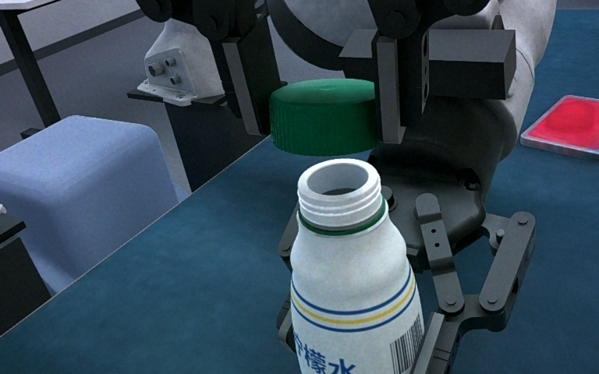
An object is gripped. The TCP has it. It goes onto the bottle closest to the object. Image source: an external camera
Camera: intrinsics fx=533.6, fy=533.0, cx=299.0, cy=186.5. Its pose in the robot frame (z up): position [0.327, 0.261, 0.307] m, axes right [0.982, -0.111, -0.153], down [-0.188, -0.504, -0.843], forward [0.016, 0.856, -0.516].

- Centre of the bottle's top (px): [337, 178]
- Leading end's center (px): [329, 136]
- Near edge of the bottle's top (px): [340, 200]
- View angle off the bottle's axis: 59 deg
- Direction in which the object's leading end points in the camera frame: [0.06, 0.92, 0.39]
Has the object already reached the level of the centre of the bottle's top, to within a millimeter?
No
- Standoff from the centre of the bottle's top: 29.4 mm
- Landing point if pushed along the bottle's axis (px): [339, 204]
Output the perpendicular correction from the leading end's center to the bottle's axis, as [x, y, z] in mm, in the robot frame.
[2.8, 19.6, 0.0]
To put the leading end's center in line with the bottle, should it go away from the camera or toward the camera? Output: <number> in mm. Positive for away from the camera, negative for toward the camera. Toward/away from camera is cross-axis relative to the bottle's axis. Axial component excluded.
19.8
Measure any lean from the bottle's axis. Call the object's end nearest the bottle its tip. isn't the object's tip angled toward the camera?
yes
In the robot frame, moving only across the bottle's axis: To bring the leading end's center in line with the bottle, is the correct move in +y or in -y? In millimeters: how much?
+y, 19.6 mm
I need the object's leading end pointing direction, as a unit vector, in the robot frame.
[-0.11, -0.14, -0.98]
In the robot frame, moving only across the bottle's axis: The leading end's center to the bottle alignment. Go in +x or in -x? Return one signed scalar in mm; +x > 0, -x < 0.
2.8
